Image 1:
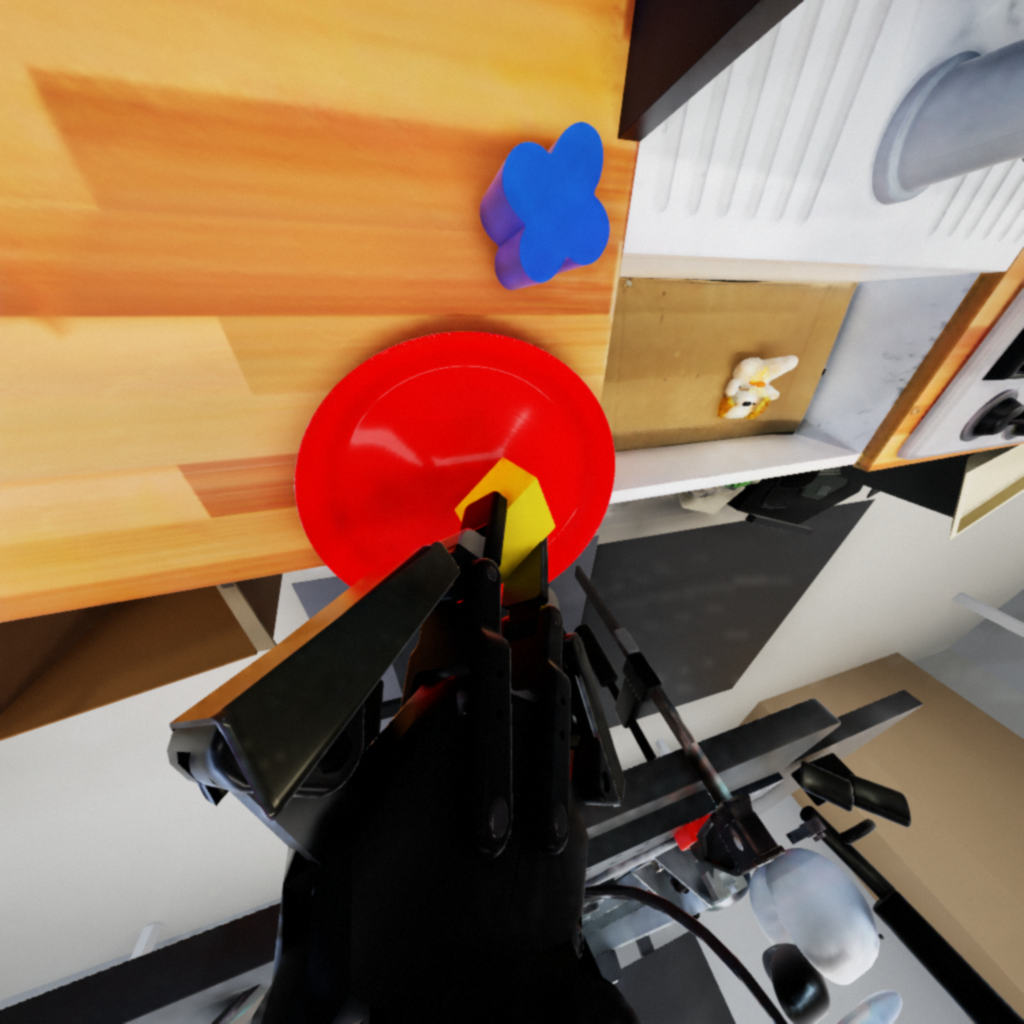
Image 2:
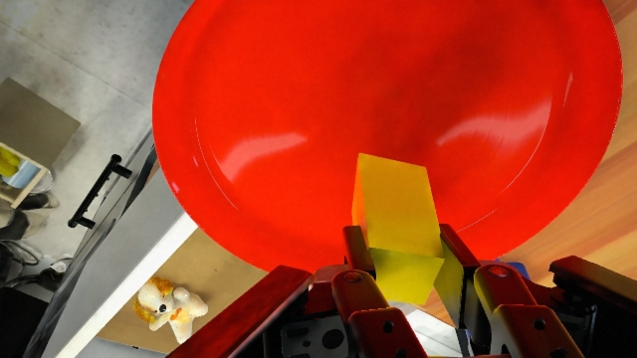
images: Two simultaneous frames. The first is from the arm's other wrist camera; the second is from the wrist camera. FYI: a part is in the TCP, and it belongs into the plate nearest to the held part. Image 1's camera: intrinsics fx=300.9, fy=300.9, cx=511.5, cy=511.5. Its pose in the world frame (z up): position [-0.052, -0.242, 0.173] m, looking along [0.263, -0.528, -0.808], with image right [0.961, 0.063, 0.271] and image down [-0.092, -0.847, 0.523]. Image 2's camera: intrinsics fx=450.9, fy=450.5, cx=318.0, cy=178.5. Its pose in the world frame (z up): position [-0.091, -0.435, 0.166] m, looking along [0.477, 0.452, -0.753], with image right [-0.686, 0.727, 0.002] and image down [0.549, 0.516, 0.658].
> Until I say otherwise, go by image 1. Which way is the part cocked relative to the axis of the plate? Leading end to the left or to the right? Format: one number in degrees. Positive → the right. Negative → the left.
-9
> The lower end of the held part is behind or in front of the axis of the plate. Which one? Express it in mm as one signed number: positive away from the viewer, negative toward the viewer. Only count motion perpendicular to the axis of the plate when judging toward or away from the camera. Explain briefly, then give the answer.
Image 1: leading end at (489, 503), plate at (477, 509)
Image 2: leading end at (386, 190), plate at (380, 159)
Let g be the gap along the axis, d the offset away from image 1's camera, and s the offset to the right in image 1
s ≈ 7.7 mm
In image 1 it looks -1.2 mm out along the axis: 0.55 g + 0.84 d - 0.03 s = -1.2
In image 2 it looks 12.7 mm out along the axis: 0.63 g - 0.47 d + 0.61 s = 12.7
Solving: g = 8.0 mm, d = -6.4 mm
=> -6.4
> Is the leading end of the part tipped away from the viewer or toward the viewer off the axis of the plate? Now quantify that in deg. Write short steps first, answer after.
Leading end at (489, 503)
30 mm back along its center line: (509, 525)
If it were straight, that would be at (502, 534)
The difference has a component of 5.0 px toward the viewer
At about 1.62 px/mm, that's 5.0 / 1.62 = 3.1 mm
Its tail end leans asin(3.1 / 30) = 6° that way, so its leading end points away from the viewer
=> 6 deg away
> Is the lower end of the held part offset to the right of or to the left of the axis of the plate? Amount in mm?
7.7 mm right
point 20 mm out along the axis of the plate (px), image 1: (483, 528)
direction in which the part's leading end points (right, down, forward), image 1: [-0.39, -0.38, 0.84]
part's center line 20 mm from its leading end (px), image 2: (392, 231)
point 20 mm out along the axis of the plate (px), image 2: (386, 192)
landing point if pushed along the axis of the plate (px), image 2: (384, 177)
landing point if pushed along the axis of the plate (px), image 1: (486, 496)
